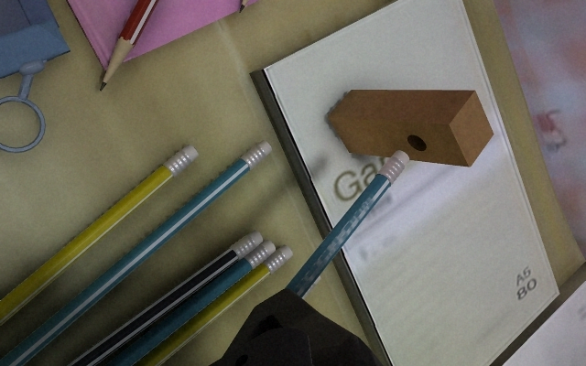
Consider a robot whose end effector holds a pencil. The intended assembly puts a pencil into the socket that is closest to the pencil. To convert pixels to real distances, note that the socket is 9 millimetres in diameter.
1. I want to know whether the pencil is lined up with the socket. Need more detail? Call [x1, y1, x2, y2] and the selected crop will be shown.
[330, 100, 460, 230]
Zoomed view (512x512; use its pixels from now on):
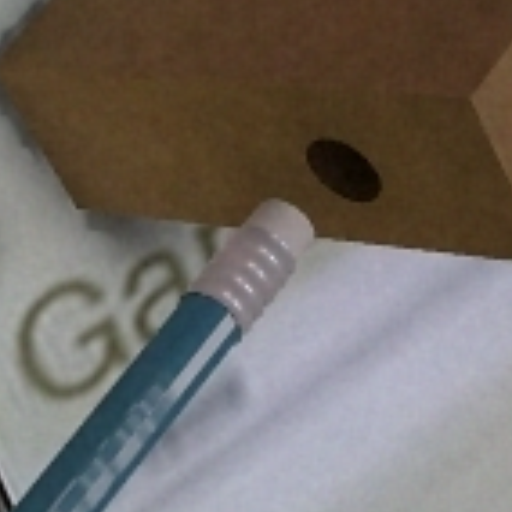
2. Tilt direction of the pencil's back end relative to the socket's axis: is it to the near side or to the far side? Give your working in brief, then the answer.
Leading end at (289, 220)
30 mm back along its center line: (127, 422)
If it were straight, that would be at (122, 434)
The difference has a component of 11.4 px to the near side
At about 4.38 px/mm, that's 11.4 / 4.38 = 2.6 mm
Its back end leans asin(2.6 / 30) = 5° that way, so its leading end points to the far side
Final answer: Near side
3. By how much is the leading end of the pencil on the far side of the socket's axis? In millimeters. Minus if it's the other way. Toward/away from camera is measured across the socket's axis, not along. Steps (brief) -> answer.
Leading end at (289, 220), socket at (343, 170)
Gap along the axis ≈ 11.6 mm
Pushed straight in, it lands at (349, 143)
Its miss has a component of 25.7 px to the near side
Scale that way ≈ 5.35 px/mm
Offset = 25.7 / 5.35 = 4.8 mm
Final answer: -4.8
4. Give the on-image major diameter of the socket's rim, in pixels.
86 px
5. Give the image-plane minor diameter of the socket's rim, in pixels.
47 px
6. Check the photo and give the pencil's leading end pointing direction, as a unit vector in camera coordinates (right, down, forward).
[0.59, -0.66, 0.46]
